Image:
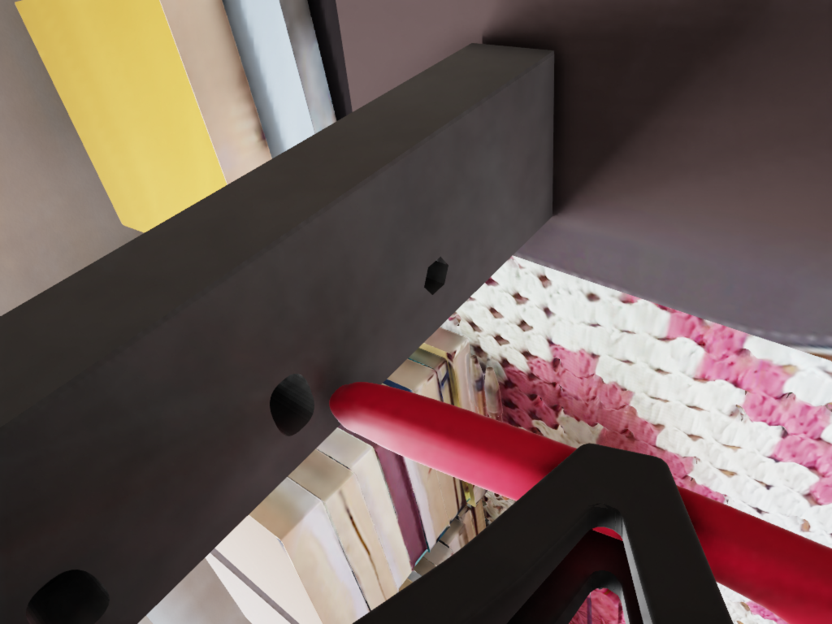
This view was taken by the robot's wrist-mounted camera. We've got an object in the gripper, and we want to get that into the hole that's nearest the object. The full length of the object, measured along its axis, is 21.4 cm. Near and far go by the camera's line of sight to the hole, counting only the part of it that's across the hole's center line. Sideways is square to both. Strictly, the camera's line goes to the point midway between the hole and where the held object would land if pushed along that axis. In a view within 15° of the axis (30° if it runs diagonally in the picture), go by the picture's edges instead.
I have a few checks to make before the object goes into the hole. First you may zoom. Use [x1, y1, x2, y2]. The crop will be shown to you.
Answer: [260, 294, 590, 624]
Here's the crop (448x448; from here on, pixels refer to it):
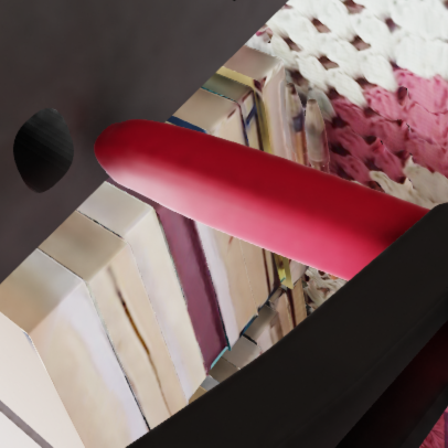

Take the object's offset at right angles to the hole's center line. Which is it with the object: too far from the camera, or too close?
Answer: Too far from the camera, 7.5 mm.

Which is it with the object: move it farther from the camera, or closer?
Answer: Move it closer to the camera, 7.5 mm.

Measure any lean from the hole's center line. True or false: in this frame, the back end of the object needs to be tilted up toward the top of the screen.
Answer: False

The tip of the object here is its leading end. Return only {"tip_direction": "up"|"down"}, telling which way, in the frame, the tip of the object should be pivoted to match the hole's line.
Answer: {"tip_direction": "up"}
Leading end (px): (102, 141)
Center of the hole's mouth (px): (44, 151)
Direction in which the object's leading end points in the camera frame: [-0.81, -0.20, 0.55]
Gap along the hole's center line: 4.0 mm
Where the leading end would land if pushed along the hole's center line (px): (87, 132)
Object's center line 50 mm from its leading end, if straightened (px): (338, 278)
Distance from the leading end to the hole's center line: 10.0 mm
